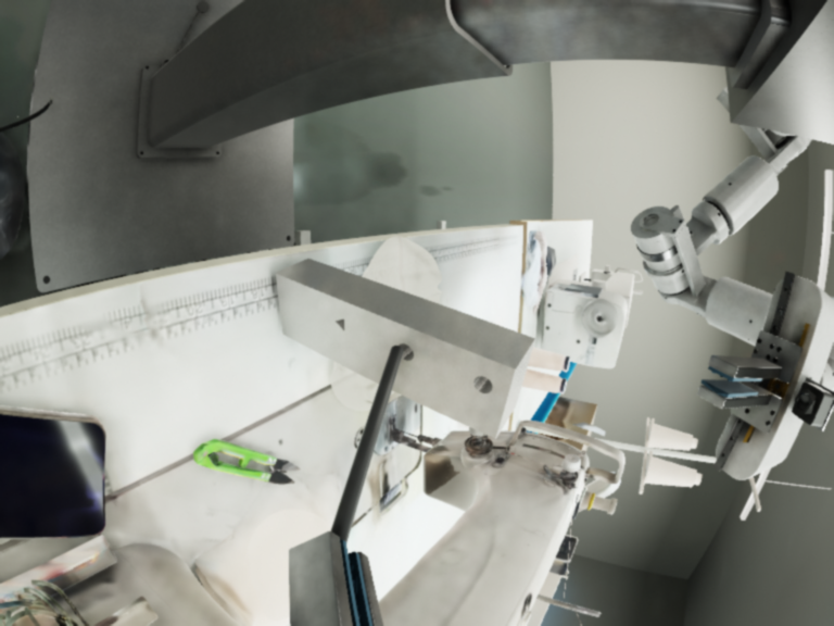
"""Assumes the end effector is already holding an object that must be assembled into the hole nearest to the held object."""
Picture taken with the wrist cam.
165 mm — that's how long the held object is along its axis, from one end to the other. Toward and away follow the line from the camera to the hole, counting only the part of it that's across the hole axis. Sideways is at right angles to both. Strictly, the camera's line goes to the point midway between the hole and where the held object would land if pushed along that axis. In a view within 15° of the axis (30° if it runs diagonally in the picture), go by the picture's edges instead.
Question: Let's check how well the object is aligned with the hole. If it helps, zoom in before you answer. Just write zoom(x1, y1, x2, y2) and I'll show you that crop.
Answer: zoom(340, 300, 450, 410)
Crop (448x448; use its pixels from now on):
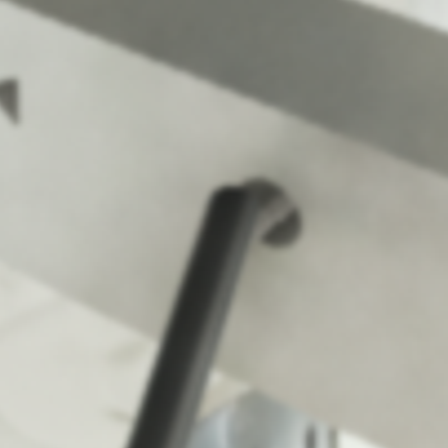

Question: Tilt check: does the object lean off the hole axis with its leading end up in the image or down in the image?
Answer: Up

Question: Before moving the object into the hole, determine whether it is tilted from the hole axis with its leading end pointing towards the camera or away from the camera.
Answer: Away
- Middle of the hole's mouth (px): (268, 213)
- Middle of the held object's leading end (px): (234, 205)
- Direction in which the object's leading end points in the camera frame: [0.16, -0.56, 0.81]
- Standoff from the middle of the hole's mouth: 2.3 mm
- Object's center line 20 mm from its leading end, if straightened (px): (146, 277)
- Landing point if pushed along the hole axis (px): (243, 197)
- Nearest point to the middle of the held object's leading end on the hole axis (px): (259, 221)
